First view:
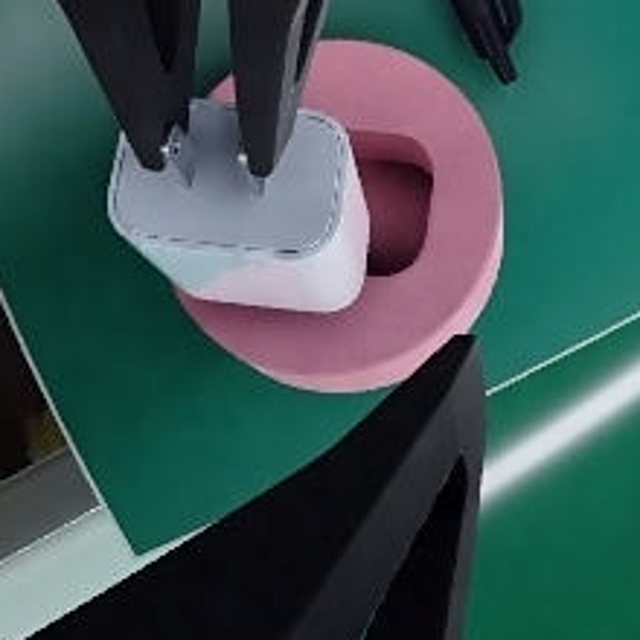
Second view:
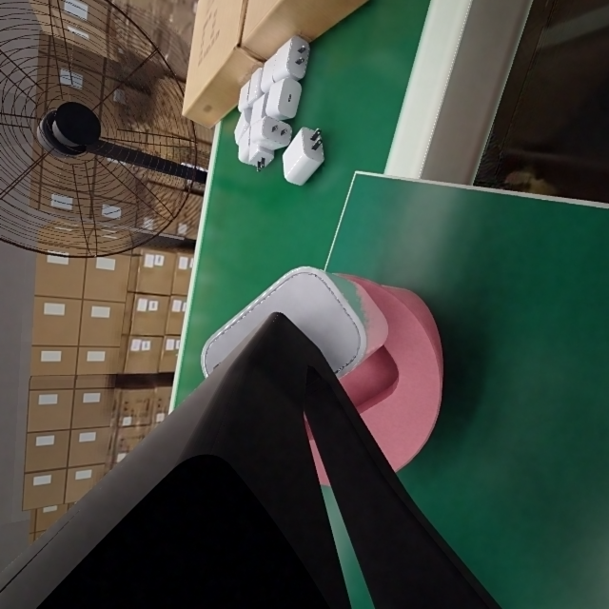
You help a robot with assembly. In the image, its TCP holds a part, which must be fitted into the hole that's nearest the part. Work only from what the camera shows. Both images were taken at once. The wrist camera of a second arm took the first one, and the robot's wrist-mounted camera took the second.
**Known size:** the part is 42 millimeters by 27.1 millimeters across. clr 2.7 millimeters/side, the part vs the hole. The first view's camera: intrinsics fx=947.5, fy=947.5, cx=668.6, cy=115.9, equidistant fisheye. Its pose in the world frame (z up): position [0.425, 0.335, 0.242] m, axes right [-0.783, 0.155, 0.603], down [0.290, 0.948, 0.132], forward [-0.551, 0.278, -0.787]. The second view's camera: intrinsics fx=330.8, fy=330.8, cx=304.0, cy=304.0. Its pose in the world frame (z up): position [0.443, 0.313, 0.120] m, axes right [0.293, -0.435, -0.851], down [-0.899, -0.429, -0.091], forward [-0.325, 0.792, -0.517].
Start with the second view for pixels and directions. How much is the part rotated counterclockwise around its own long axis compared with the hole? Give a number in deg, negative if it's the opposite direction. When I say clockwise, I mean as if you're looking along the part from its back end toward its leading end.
2

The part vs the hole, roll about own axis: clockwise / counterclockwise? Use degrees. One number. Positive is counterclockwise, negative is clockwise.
2

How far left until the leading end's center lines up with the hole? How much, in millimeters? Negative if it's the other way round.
0.2

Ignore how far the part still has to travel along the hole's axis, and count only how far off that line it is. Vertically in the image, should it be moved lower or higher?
Lower

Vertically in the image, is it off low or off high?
High

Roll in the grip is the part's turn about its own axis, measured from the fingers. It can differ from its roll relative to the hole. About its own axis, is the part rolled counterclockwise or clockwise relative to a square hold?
Counterclockwise

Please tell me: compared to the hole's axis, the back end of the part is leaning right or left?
Left

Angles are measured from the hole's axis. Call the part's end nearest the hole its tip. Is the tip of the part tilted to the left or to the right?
The tip is tilted to the right.
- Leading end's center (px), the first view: [270, 243]
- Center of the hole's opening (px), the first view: [322, 196]
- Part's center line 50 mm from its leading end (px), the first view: [215, 159]
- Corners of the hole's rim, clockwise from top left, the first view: [236, 118], [439, 137], [421, 281], [207, 256]
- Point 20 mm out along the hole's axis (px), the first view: [303, 161]
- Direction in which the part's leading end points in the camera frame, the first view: [-0.21, 0.39, 0.89]
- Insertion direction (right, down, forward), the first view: [-0.14, 0.42, 0.90]
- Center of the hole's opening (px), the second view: [328, 378]
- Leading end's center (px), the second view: [326, 336]
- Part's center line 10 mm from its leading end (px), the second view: [318, 339]
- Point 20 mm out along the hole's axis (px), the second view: [314, 390]
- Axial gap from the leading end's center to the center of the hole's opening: 3.5 mm
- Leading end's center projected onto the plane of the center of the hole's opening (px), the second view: [328, 336]
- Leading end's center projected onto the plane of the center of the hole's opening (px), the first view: [274, 248]

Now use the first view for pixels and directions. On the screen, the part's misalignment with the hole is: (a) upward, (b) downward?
(b) downward

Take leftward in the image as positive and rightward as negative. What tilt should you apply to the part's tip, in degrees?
-4°

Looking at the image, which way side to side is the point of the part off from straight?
Left
